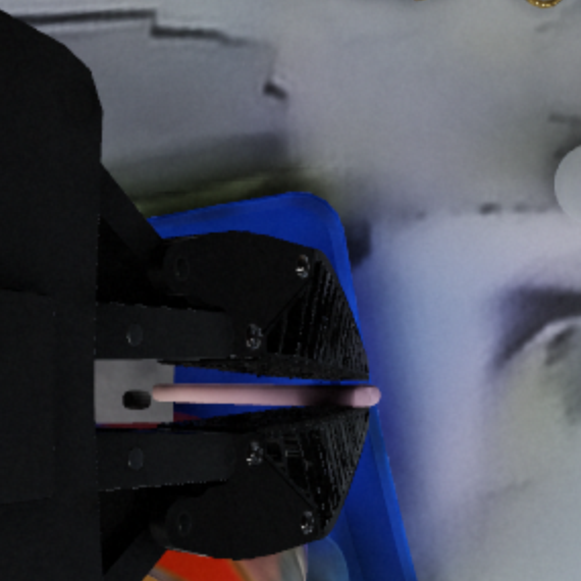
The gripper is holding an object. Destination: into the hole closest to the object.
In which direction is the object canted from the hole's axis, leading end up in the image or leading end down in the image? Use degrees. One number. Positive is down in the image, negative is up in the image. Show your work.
Leading end at (163, 392)
50 mm back along its center line: (268, 394)
If it were straight, that would be at (274, 399)
The difference has a component of 4.6 px up in the image
At about 3.53 px/mm, that's 4.6 / 3.53 = 1.3 mm
Its rear end leans asin(1.3 / 50) = 1° that way, so its leading end points down in the image
=> 1
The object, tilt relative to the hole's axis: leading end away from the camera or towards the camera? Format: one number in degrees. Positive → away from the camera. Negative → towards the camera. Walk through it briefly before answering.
If it were straight, the object would be seen about 40° from end-on
It's seen about 37° from end-on
Its rear end leans 40 - 37 = 3° towards the camera, so its leading end points away from the camera
=> 3
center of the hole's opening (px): (137, 400)
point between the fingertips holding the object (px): (354, 392)
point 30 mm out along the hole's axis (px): (194, 405)
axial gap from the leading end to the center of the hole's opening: 14.6 mm
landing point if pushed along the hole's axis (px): (136, 390)
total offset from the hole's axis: 3.3 mm
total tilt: 3 degrees
